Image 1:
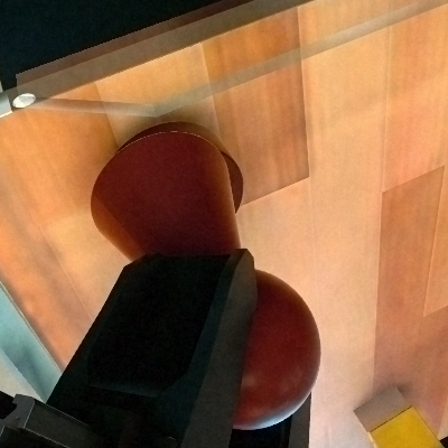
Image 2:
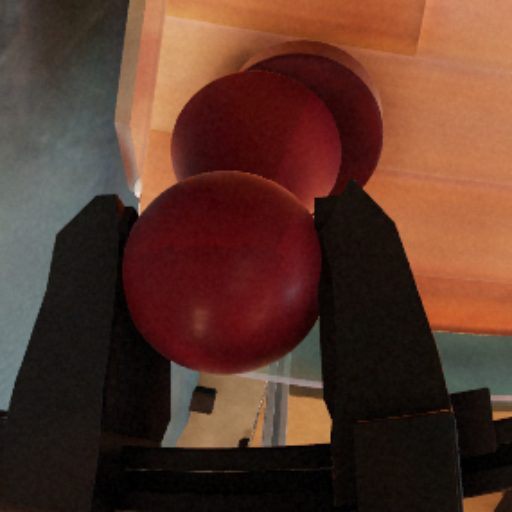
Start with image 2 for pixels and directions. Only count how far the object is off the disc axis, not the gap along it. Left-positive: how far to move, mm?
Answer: -9.1 mm
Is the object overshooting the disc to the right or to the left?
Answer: left
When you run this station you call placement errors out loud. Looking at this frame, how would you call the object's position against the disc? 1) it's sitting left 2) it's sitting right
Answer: 1
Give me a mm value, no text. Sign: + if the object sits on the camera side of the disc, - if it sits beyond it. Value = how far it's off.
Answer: -3.7
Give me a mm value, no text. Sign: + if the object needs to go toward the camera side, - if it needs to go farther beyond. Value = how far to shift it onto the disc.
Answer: 3.7
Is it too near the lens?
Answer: No
